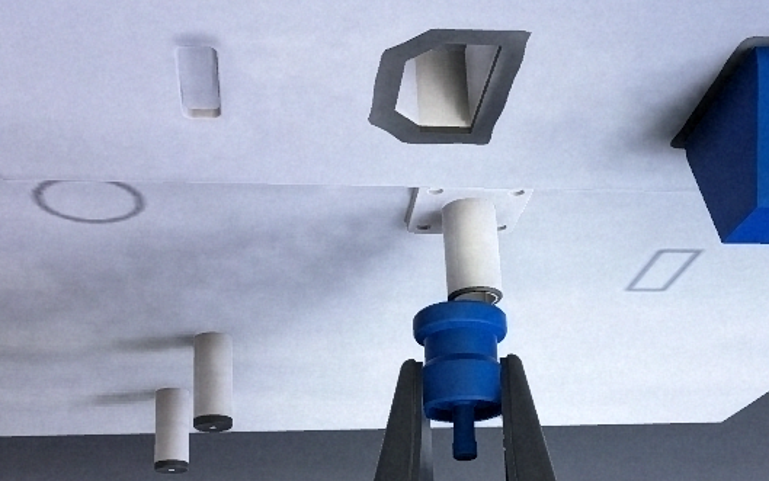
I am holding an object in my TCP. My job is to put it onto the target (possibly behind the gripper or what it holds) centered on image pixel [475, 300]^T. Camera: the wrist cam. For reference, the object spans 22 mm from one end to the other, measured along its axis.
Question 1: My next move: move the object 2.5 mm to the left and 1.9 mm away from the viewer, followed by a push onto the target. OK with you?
Not yet. That move goes the wrong way. Move the object 2.5 mm to the right and 1.9 mm away from the viewer. Then slide it straight on.
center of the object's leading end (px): (459, 316)
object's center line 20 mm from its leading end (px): (464, 446)
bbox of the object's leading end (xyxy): [413, 298, 506, 333]
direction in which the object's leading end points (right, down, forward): [-0.03, -0.95, 0.32]
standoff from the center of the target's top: 3.2 mm
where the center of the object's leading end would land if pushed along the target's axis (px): (458, 296)
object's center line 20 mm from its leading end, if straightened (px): (468, 447)
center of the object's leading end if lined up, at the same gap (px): (476, 319)
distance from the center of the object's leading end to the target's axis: 3.2 mm
